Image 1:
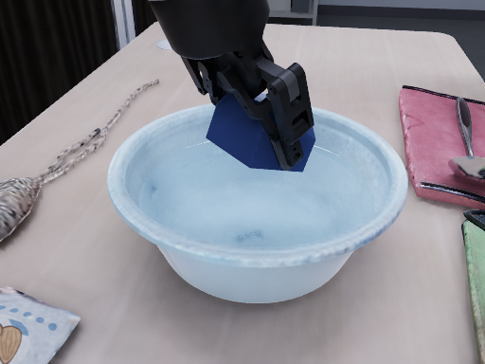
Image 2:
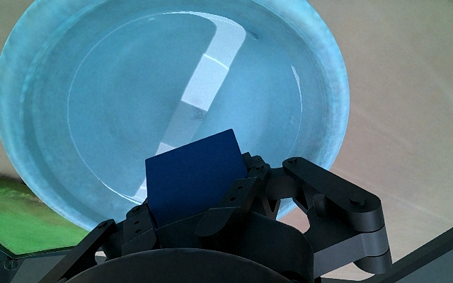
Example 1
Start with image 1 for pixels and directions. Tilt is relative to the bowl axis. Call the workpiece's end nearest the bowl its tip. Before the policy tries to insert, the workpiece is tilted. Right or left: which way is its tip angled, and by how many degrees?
Left, 18 degrees
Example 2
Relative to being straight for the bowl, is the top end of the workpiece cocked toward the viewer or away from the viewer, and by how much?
Away from the viewer, 15°
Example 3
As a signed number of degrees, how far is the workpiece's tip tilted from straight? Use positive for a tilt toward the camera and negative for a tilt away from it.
+15°
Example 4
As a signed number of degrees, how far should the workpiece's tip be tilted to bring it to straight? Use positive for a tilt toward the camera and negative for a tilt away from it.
-15°
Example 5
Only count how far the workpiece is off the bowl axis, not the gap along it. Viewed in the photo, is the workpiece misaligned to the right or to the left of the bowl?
Left
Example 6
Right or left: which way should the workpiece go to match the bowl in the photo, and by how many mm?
Right, 2.4 mm
